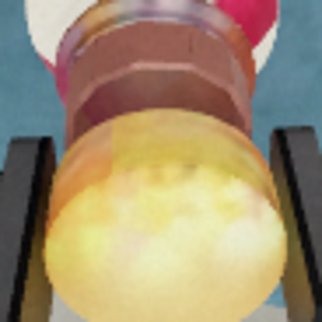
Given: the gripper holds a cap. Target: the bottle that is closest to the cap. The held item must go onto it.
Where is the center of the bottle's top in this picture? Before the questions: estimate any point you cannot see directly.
[158, 136]
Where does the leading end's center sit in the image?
[162, 193]
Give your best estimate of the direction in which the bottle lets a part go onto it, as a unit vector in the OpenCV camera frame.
[-0.06, -0.53, 0.85]
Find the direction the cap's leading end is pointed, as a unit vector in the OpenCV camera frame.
[-0.05, -0.43, 0.90]
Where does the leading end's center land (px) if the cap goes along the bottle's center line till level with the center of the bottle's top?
[161, 175]
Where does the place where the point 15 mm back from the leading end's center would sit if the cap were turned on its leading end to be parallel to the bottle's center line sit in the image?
[165, 264]
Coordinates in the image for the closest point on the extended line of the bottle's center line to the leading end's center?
[159, 154]
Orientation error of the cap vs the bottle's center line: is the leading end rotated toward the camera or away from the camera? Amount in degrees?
away, 6°
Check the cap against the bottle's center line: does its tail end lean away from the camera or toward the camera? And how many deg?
toward, 6°
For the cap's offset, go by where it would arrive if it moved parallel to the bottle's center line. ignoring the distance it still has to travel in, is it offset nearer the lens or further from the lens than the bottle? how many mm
further from the lens, 9 mm
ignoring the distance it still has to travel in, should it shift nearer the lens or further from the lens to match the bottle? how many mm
nearer the lens, 9 mm
